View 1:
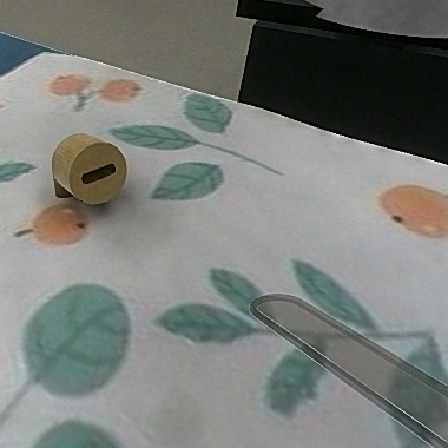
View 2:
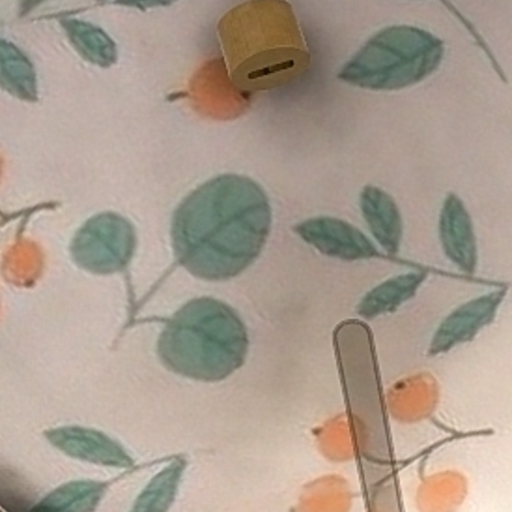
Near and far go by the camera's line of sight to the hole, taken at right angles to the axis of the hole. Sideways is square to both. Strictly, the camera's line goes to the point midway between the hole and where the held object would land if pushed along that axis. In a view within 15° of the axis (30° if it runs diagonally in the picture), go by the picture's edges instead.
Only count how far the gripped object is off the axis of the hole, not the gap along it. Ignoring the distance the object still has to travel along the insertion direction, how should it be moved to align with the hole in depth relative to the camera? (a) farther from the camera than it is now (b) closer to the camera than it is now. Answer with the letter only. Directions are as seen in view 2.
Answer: b
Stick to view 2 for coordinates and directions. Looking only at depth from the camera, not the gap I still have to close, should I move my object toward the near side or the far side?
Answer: Toward the near side.
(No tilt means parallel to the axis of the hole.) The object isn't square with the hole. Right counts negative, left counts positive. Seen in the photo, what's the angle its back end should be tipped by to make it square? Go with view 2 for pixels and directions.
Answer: -6°
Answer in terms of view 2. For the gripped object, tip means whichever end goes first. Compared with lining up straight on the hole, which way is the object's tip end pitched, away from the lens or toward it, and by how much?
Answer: Away from the lens, 7°
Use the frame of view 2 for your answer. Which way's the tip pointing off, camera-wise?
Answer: Away from the camera.
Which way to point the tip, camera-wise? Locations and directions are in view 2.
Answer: Toward the camera.
